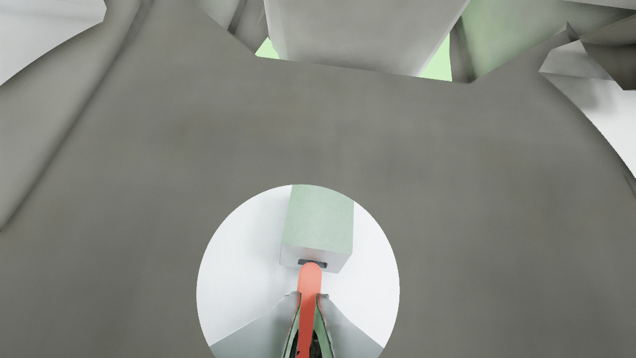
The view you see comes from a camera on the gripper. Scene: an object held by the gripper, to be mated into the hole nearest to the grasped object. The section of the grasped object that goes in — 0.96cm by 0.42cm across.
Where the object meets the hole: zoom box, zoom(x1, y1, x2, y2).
zoom(210, 208, 360, 358)
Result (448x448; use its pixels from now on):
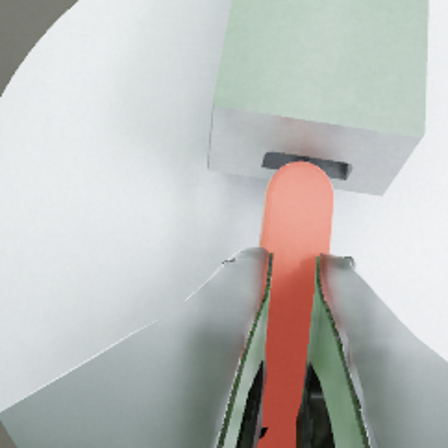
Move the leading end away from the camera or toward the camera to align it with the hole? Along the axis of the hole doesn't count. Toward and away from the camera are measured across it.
Away
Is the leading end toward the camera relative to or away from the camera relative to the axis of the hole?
Toward
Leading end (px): (302, 162)
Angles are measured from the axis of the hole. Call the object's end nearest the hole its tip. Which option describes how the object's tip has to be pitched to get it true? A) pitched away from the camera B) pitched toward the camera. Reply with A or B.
A
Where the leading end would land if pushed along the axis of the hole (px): (303, 157)
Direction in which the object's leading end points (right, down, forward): [0.08, -0.90, 0.42]
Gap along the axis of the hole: 0.7 mm
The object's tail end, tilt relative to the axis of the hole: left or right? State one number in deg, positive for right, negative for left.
2
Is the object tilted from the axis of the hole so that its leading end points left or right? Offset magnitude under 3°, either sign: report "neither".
neither
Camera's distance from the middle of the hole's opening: 12.4 cm
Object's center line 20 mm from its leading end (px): (288, 320)
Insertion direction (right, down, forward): [0.10, -0.80, 0.59]
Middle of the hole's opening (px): (307, 165)
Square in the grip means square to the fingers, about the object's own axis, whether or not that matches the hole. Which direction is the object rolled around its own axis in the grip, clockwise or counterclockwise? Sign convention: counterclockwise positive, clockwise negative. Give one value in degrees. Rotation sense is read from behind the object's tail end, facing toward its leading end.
-5
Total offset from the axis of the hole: 3.4 mm
